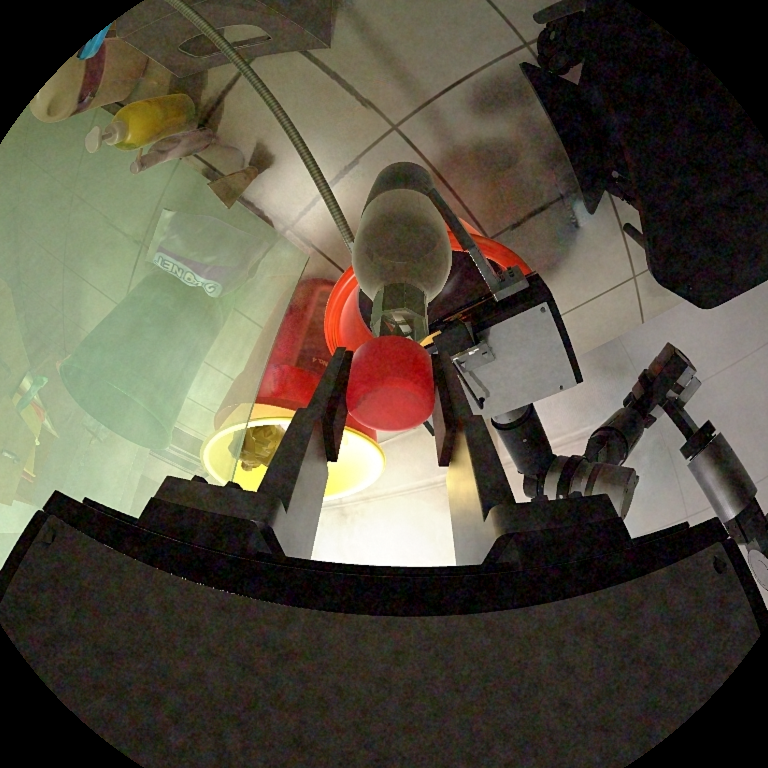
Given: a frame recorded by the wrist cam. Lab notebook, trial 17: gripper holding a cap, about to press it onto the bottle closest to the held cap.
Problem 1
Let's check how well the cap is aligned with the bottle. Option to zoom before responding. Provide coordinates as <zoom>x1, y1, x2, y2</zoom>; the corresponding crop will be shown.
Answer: <zoom>300, 300, 460, 460</zoom>
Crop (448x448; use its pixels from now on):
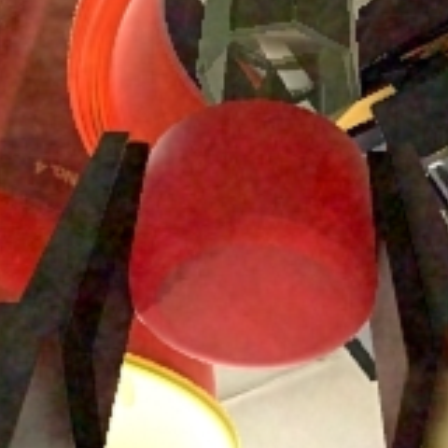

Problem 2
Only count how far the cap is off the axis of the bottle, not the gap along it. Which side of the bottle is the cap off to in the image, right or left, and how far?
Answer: Left, 3 mm

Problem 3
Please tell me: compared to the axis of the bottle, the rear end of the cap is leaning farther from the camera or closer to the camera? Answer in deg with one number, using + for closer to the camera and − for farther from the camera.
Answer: 4

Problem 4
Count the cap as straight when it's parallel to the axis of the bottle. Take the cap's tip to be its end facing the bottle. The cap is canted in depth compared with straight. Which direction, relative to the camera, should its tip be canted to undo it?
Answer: Toward the camera
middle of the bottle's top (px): (278,85)
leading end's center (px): (257,178)
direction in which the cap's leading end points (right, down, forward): [0.05, -0.73, 0.68]

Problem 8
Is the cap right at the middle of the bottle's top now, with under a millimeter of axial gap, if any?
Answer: no
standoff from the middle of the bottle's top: 19 mm
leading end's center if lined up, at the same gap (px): (276,177)
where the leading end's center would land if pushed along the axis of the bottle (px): (261,86)
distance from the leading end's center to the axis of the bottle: 3 mm
